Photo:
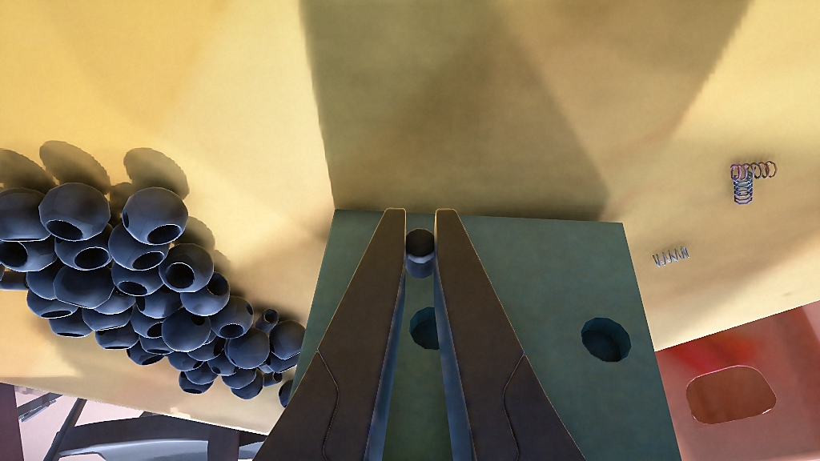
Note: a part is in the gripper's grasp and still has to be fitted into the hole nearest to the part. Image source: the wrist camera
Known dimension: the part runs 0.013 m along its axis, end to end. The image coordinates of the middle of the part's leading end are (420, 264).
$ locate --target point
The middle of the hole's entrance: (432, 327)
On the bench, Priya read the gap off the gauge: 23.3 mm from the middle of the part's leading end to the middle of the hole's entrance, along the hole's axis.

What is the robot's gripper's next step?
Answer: Tilt the part's back end 11.9° away from the viewer, pivoting on its leading end. Shift the part 3.1 mm to the right and 5.4 mm toward the viewer. Then push it straight in.
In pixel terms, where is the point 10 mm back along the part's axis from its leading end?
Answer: (420, 247)
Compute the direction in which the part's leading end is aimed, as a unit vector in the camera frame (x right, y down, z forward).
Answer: [0.04, 0.44, 0.90]
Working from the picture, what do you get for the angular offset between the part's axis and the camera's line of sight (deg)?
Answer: 21.7°
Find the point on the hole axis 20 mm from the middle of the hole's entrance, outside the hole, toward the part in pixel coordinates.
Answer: (433, 290)
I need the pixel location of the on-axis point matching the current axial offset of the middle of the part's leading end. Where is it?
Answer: (433, 283)
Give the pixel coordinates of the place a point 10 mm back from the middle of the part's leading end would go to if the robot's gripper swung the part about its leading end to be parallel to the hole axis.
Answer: (420, 239)
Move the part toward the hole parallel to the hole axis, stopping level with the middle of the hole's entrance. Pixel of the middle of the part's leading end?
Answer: (421, 309)
